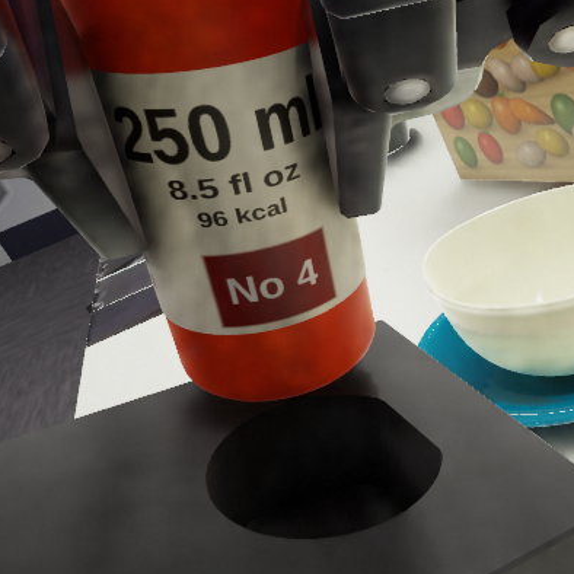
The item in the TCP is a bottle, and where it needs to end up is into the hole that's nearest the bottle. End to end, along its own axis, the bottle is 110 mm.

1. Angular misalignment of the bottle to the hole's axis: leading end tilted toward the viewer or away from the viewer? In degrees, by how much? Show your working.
If it were straight, the bottle would be seen about 60° from end-on
It's seen about 58° from end-on
Its back end leans 60 - 58 = 2° toward the viewer, so its leading end points away from the viewer
So: away, 2°
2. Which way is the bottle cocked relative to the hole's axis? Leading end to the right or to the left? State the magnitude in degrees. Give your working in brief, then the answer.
Leading end at [284, 352]
50 mm back along its center line: [207, 62]
If it were straight, that would be at [245, 55]
The difference has a component of 38.7 px to the left
At about 7.35 px/mm, that's 38.7 / 7.35 = 5.3 mm
Its back end leans asin(5.3 / 50) = 6° that way, so its leading end points to the right
So: right, 6°
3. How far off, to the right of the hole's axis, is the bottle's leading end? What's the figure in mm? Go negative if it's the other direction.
-4.7
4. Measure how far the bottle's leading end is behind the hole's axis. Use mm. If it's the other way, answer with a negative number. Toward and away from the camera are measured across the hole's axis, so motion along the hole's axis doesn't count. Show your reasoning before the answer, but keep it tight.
Leading end at [284, 352], hole at [327, 458]
Gap along the axis ≈ 6.2 mm
Pushed straight in, it lands at [288, 382]
Its miss has a component of 80.1 px away from the viewer
Scale that way ≈ 3.39 px/mm
Offset = 80.1 / 3.39 = 23.6 mm
So: 23.6
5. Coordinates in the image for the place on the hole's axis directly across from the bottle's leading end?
[323, 426]
